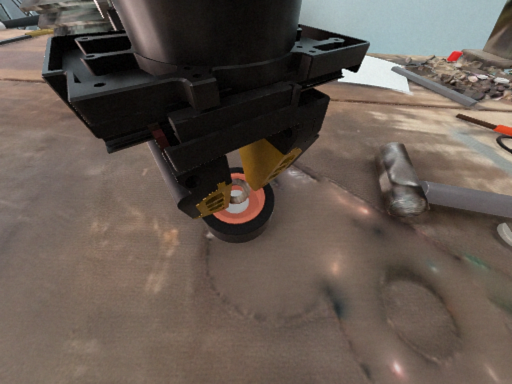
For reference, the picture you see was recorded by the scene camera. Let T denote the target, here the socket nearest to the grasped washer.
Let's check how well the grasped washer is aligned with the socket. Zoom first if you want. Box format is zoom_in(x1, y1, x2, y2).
zoom_in(180, 160, 280, 260)
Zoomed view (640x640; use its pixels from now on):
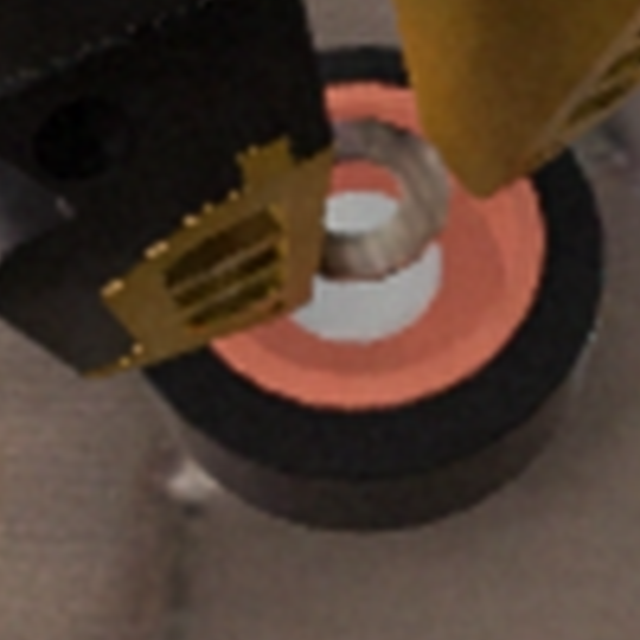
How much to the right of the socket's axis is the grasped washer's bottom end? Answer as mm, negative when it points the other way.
-0.2
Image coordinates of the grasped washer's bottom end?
(355, 201)
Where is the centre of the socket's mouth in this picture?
(359, 227)
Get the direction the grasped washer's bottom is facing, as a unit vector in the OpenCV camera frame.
[-0.03, 0.57, 0.82]
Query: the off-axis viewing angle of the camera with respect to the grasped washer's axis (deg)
35
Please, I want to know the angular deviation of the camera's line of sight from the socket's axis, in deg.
35
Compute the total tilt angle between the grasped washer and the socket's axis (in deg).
1
